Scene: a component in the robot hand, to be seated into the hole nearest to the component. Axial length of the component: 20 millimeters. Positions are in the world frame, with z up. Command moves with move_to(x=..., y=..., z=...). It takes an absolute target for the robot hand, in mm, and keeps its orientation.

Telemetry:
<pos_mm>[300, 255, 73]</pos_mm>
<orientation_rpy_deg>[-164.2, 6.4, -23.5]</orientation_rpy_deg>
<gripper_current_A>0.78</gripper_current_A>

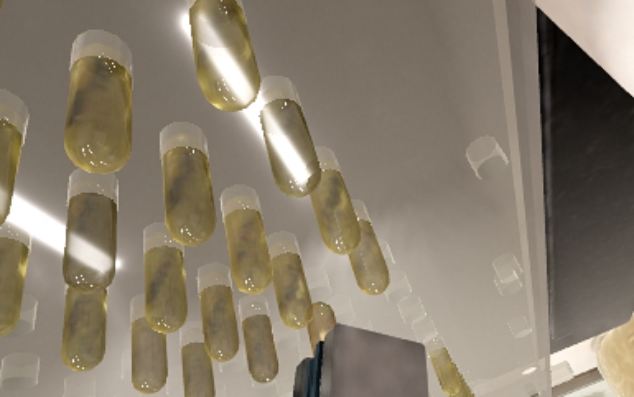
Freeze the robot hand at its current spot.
move_to(x=300, y=255, z=73)
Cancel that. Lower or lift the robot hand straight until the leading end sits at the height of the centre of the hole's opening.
move_to(x=300, y=255, z=69)
